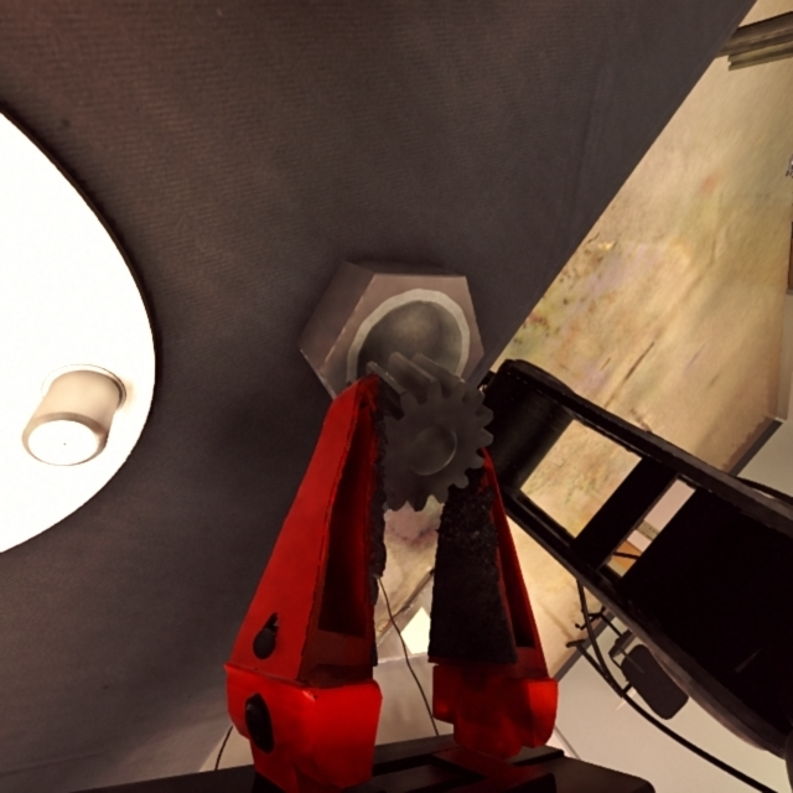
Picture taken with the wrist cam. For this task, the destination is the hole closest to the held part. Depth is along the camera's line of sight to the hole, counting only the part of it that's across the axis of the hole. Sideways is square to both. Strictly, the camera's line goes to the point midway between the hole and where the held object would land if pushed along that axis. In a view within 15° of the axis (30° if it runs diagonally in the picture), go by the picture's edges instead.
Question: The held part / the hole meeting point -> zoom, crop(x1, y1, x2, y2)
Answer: crop(230, 200, 570, 540)
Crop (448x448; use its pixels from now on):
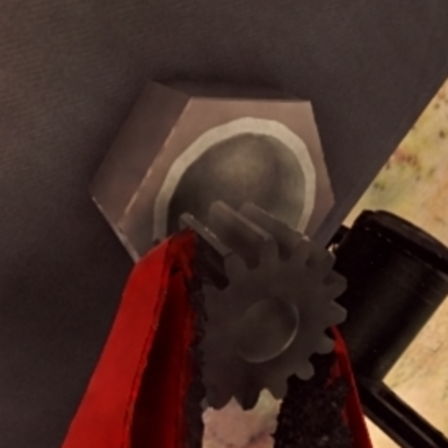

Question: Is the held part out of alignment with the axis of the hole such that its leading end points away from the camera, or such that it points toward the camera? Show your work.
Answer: If it were straight, the held part would be seen about 43° from end-on
It's seen about 36° from end-on
Its back end leans 43 - 36 = 7° toward the camera, so its leading end points away from the camera
So: Away

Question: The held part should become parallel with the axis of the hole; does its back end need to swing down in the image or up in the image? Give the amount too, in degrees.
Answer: 0 deg

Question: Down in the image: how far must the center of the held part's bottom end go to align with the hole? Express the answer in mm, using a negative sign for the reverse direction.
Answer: -17.0
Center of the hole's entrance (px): [240, 213]
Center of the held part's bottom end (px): [218, 279]
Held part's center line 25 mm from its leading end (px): [266, 330]
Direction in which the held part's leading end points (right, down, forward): [-0.41, -0.39, 0.83]
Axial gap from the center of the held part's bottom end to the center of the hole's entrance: 9.9 mm
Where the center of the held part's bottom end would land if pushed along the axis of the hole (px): [200, 262]
